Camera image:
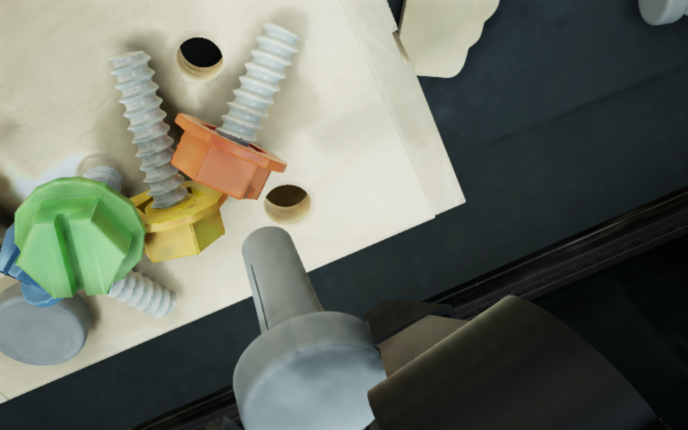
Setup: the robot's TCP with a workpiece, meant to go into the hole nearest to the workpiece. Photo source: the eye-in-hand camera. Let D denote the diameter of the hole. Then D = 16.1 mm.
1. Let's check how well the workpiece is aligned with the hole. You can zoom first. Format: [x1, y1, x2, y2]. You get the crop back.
[90, 30, 440, 380]
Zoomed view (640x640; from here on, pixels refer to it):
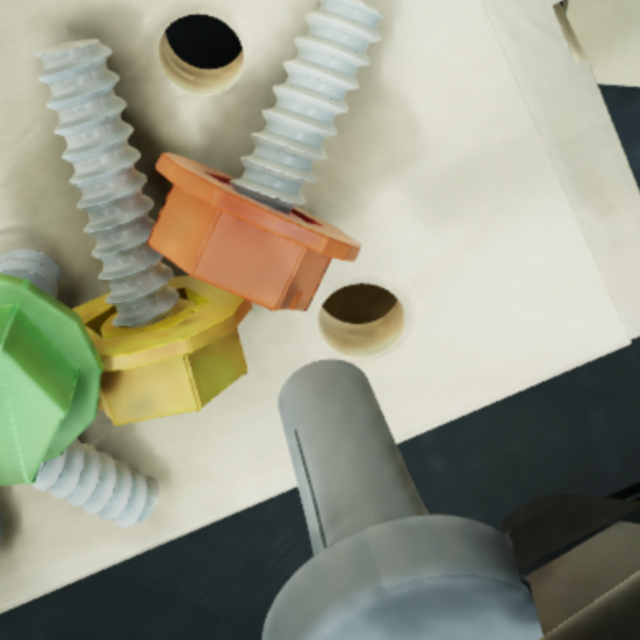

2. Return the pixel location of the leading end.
(324, 397)

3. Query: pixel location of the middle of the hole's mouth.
(361, 321)

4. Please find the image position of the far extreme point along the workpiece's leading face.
(327, 433)

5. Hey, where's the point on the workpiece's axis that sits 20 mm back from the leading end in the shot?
(353, 482)

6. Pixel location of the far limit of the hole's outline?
(363, 357)

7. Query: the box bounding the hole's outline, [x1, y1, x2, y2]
[317, 283, 405, 356]

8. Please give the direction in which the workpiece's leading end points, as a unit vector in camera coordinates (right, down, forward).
[-0.29, -0.54, 0.79]

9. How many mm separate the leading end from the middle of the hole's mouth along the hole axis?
42 mm

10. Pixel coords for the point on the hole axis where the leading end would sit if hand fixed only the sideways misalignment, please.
(374, 465)

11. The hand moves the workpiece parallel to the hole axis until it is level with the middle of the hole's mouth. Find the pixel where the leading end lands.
(319, 258)

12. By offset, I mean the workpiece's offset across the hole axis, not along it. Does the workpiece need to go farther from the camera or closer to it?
Farther from the camera, by 14 mm.

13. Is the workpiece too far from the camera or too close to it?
Too close to the camera, by 14 mm.

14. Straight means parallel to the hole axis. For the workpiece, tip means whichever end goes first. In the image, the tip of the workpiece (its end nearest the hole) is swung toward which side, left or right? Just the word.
left

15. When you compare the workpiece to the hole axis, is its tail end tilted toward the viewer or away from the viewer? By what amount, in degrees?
1 degree away
